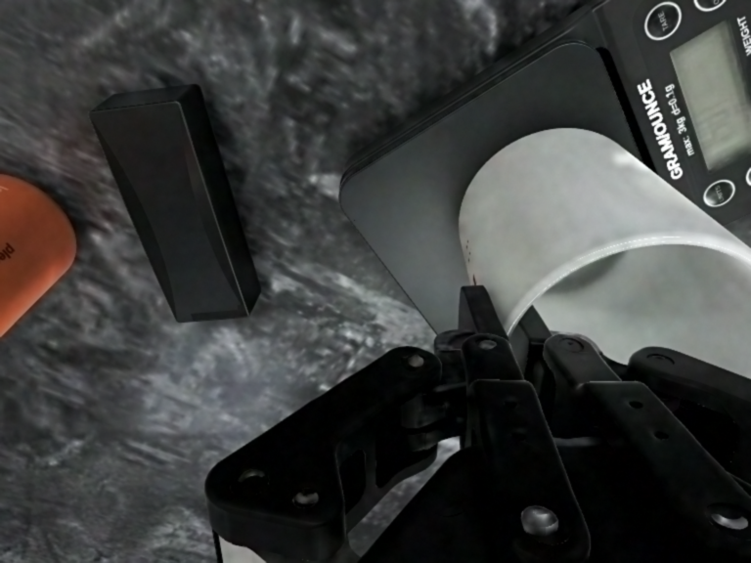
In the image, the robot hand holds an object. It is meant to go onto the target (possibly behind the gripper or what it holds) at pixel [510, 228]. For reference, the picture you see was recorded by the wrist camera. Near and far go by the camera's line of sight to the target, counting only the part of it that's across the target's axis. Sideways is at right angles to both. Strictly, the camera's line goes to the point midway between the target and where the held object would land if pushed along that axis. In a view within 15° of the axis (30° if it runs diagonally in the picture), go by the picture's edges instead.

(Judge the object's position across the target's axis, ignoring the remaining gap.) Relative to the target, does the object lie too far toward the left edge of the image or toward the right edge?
It lies too far toward the right edge.
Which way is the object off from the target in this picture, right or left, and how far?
Right, 17.4 mm
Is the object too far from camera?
No
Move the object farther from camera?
Yes
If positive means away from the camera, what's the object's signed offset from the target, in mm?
-5.8 mm
